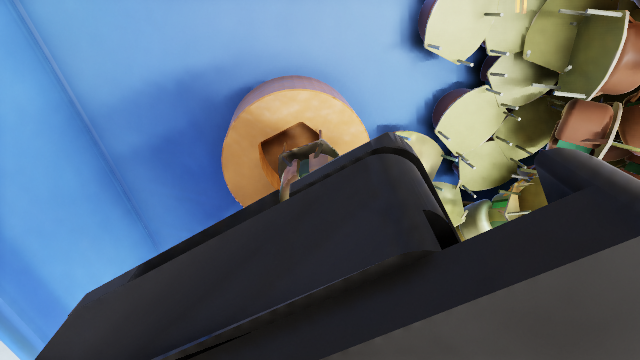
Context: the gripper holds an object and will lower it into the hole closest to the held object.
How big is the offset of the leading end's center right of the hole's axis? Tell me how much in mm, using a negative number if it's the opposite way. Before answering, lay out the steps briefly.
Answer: Leading end at [314, 165], hole at [298, 164]
Gap along the axis ≈ 1.4 mm
Pushed straight in, it lands at [314, 163]
Its miss has a component of 15.7 px right
Scale that way ≈ 2.28 px/mm
Offset = 15.7 / 2.28 = 6.9 mm
Answer: 6.9
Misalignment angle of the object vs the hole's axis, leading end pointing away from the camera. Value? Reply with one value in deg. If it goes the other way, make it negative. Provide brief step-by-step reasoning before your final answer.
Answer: If it were straight, the object would be seen about 25° from end-on
It's seen about 27° from end-on
Its rear end leans 27 - 25 = 2° farther from the camera, so its leading end points closer to the camera
Answer: -2
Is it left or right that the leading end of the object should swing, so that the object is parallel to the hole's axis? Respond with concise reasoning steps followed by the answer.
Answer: Leading end at [314, 165]
10 mm back along its center line: [315, 176]
If it were straight, that would be at [317, 175]
The difference has a component of 2.7 px left
At about 2.43 px/mm, that's 2.7 / 2.43 = 1.1 mm
Its rear end leans asin(1.1 / 10) = 6° that way, so its leading end points right
Answer: left
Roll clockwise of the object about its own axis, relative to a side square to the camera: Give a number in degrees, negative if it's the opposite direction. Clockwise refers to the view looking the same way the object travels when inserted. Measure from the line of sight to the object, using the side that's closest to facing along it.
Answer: -20
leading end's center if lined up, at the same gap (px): [298, 166]
